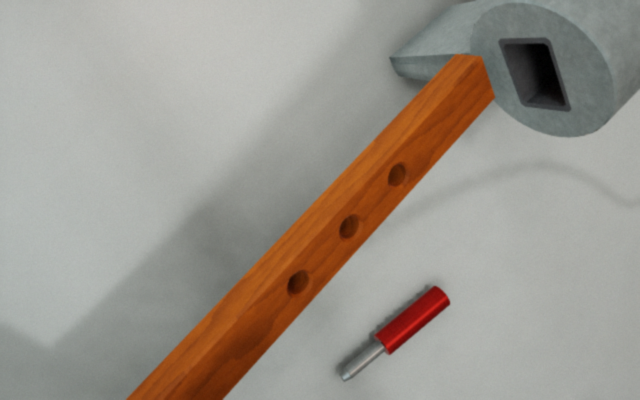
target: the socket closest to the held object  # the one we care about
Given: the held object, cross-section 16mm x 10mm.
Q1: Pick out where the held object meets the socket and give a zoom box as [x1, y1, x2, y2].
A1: [320, 0, 640, 320]
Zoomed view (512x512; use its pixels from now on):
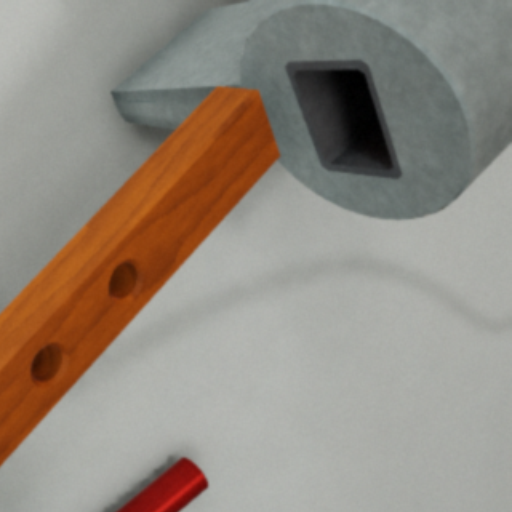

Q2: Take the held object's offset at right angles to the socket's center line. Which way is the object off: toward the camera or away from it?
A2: Away from the camera, 7 mm.

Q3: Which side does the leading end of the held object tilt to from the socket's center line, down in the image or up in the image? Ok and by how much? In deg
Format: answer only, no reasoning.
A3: Up, 4 degrees

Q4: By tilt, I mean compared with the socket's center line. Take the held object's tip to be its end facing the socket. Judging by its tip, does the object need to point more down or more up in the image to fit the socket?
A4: down

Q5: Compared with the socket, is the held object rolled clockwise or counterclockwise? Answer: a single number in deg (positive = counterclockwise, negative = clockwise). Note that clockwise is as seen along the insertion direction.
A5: -7

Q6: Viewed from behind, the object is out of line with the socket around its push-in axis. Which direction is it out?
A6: Clockwise
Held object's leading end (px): [250, 120]
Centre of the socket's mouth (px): [342, 120]
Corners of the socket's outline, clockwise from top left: [291, 70], [363, 69], [394, 171], [325, 163]
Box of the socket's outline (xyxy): [291, 69, 394, 171]
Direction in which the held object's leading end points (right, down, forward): [0.68, -0.71, 0.21]
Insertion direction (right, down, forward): [0.73, -0.66, 0.19]
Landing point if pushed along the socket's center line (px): [279, 93]
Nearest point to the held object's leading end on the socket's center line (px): [312, 149]
